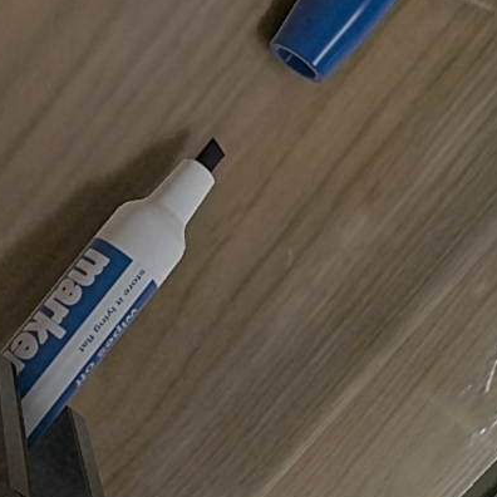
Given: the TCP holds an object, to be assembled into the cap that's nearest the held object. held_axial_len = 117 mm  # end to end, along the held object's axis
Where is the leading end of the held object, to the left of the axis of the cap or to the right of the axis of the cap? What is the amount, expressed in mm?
left, 3.0 mm
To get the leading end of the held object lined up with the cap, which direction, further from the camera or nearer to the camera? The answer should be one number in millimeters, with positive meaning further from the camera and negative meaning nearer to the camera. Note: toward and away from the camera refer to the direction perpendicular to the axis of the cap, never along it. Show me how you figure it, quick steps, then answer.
Leading end at (218, 140), cap at (296, 63)
Gap along the axis ≈ 24.6 mm
Pushed straight in, it lands at (288, 52)
Its miss has a component of 3.7 px nearer to the camera
Scale that way ≈ 1.13 px/mm
Offset = 3.7 / 1.13 = 3.3 mm
=> 3.3
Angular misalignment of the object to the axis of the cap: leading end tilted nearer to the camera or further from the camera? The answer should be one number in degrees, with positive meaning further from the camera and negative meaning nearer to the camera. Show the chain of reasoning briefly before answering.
If it were straight, the object would be seen about 84° from end-on
It's seen about 68° from end-on
Its rear end leans 84 - 68 = 16° nearer to the camera, so its leading end points further from the camera
=> 16
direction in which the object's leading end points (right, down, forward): [0.62, -0.77, 0.15]
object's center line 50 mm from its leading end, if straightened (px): (86, 307)
